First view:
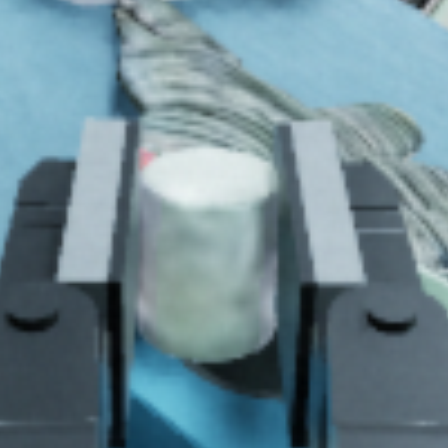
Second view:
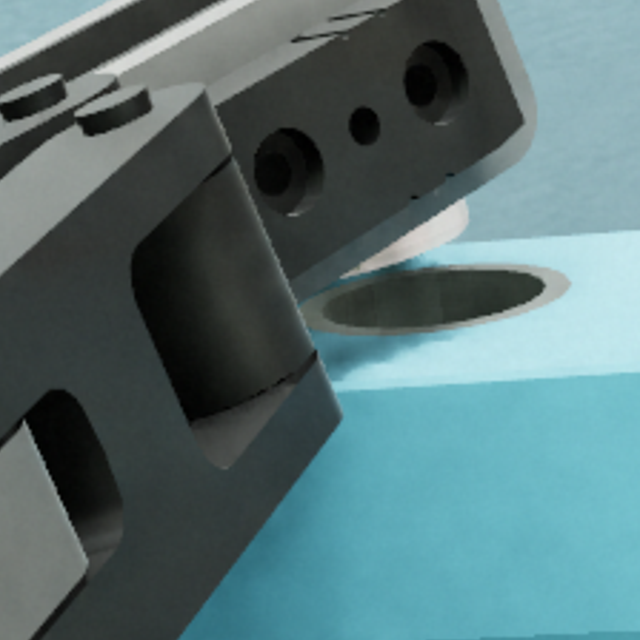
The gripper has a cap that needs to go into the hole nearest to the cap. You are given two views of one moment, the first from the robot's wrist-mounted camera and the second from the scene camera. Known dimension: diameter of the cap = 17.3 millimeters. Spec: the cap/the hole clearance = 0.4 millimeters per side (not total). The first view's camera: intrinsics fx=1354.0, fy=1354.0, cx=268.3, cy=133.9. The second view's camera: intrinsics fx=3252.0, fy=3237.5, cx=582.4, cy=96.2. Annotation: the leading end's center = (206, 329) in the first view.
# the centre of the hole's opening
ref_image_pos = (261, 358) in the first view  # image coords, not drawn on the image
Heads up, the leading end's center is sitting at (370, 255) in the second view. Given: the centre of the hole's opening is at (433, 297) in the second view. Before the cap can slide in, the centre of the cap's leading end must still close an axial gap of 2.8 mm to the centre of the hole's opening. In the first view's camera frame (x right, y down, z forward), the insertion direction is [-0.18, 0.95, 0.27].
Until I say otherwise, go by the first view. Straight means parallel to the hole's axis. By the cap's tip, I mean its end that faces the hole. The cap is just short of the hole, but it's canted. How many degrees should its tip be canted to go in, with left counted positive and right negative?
+8°
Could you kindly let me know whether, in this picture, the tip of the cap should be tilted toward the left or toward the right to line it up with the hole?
The tip should be tilted toward the left.
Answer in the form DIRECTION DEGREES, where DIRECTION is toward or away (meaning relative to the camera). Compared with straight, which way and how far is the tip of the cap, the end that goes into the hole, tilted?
away 6
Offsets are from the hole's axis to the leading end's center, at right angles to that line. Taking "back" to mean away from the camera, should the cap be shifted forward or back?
back
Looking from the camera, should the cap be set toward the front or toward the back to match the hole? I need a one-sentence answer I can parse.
It should be set toward the back.
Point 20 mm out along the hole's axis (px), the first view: (289, 212)
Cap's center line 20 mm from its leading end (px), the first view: (210, 184)
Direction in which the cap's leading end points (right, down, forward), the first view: [-0.04, 0.93, 0.36]
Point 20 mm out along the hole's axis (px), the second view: (404, 56)
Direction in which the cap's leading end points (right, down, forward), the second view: [0.26, 0.96, 0.13]
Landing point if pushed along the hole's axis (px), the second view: (374, 288)
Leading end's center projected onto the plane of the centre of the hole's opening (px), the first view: (203, 349)
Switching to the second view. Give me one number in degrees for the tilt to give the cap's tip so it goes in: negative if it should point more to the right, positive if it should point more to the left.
+9°
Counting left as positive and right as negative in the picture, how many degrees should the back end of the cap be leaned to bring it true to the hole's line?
-9°
